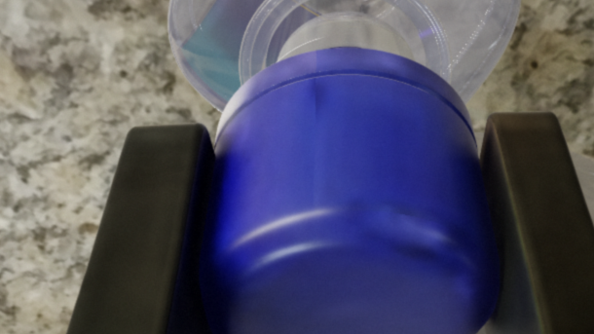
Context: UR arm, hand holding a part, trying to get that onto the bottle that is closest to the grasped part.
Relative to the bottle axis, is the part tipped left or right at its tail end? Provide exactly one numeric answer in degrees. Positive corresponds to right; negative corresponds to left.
+0.6

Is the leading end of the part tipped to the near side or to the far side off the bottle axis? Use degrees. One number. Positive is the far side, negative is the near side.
-18.0

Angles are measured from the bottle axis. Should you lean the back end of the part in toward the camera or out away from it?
toward

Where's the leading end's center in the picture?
(346, 147)

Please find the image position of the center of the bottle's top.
(347, 125)

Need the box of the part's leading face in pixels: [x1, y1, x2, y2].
[217, 45, 472, 226]

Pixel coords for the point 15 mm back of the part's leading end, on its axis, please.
(349, 250)

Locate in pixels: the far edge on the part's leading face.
(347, 226)

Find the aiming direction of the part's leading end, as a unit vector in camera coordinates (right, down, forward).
[-0.07, -0.68, 0.73]

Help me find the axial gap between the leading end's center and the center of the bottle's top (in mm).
6.1

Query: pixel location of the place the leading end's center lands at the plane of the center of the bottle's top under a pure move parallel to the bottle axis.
(346, 126)

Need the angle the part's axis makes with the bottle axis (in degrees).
18.0
